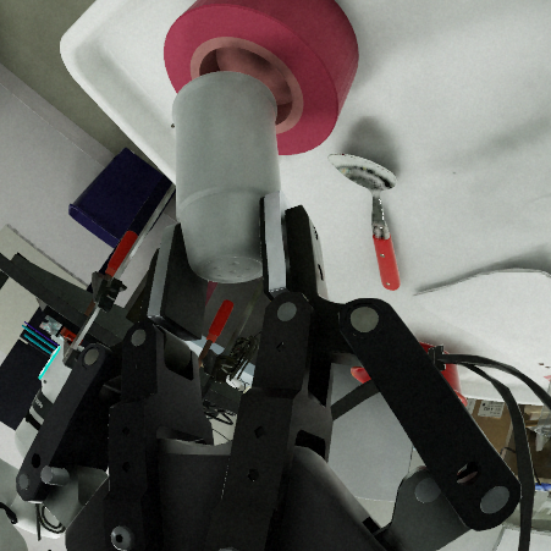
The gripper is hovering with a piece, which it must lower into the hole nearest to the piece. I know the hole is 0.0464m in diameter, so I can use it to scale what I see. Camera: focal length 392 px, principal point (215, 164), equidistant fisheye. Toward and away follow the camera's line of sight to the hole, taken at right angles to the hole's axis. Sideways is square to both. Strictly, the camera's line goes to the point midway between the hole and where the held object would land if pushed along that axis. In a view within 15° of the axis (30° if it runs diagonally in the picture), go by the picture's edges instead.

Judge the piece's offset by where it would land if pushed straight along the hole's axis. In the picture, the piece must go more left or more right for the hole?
More right
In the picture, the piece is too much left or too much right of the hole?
Too much left
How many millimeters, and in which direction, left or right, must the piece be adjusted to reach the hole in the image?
1.7 mm, right
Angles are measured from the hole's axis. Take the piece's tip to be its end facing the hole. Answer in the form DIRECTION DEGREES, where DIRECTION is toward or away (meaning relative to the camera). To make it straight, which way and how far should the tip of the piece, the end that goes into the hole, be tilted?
toward 16
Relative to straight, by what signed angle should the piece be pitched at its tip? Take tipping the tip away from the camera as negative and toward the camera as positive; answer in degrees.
+16°
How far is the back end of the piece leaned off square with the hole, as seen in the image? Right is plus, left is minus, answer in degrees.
25°
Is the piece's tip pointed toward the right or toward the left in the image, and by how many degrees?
Toward the left, 25°
